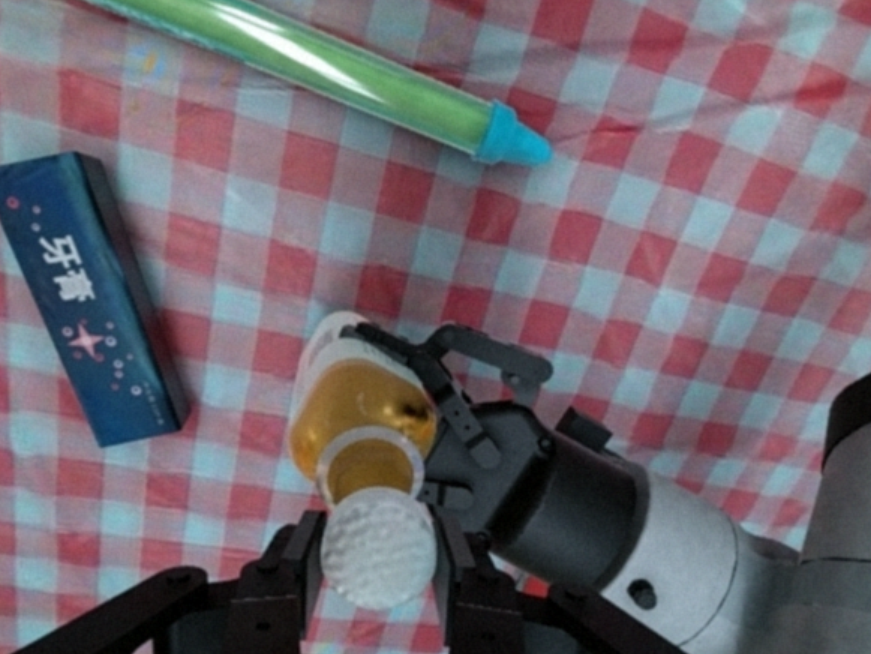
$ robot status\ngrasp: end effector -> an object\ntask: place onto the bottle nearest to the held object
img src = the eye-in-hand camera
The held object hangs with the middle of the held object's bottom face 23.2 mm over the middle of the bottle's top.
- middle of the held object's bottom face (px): [379, 539]
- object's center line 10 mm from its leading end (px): [378, 552]
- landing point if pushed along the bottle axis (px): [372, 500]
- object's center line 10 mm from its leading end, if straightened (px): [382, 559]
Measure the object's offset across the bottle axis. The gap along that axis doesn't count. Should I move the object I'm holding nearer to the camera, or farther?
I should move it nearer.
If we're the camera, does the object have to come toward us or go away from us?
toward us
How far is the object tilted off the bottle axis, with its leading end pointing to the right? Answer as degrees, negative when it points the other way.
+5
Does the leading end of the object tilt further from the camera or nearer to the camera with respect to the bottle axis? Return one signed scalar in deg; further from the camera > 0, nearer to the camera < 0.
+14
